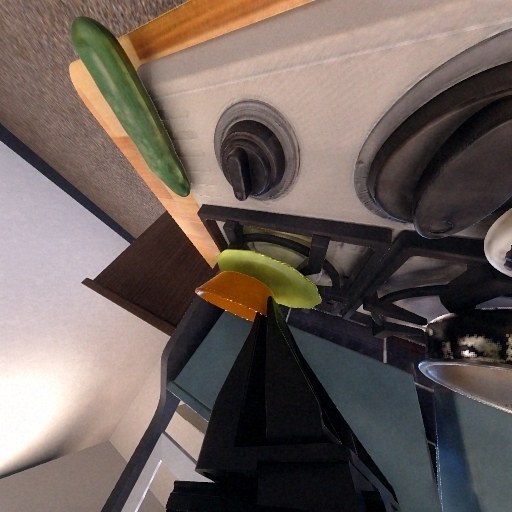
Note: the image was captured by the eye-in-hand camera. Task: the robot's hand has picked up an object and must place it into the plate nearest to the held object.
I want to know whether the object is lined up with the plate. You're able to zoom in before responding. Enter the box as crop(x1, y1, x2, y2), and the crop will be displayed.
crop(150, 160, 330, 340)
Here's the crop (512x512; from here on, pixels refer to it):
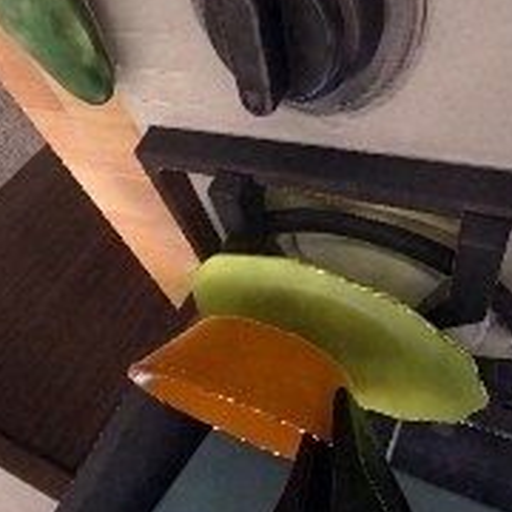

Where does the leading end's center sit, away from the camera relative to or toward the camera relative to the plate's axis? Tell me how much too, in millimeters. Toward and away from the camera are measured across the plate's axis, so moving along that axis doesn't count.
Unclear from this view: probably between 1 mm toward and 11 mm away. I'd look again from closer, or from another side.

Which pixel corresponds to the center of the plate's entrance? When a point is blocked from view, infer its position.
x=326, y=352

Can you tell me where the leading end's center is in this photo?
x=276, y=352

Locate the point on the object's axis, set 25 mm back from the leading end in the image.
x=247, y=423

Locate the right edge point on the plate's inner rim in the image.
x=438, y=405

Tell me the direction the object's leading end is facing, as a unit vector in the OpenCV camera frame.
[0.34, -0.82, 0.45]

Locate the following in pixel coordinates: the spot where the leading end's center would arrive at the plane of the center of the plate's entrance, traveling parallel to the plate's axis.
x=282, y=340

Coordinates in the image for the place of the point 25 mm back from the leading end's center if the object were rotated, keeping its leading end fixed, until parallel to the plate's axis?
x=242, y=421
